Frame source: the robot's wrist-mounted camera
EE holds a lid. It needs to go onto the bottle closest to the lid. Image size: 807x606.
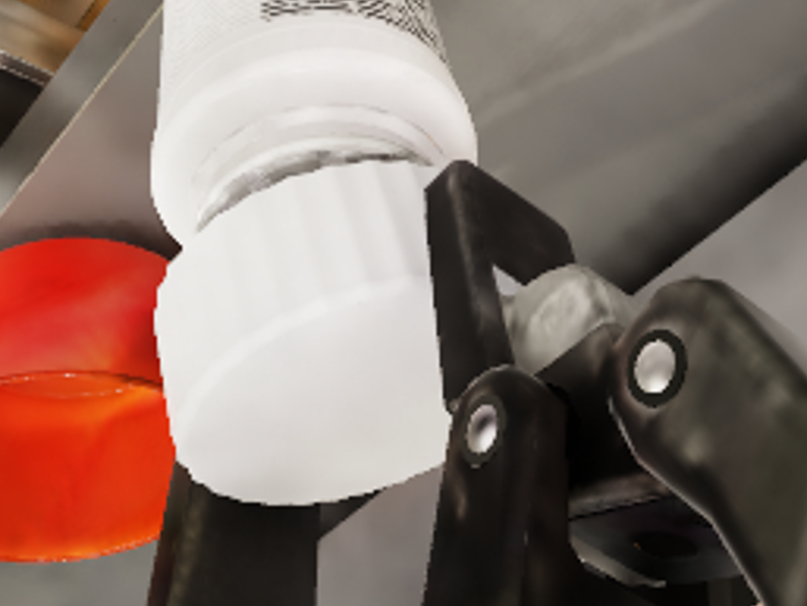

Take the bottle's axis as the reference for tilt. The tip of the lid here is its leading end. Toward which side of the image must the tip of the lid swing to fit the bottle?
Right
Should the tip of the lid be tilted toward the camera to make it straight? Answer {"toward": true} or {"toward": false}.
{"toward": false}
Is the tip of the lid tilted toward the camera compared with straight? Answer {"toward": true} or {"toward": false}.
{"toward": true}
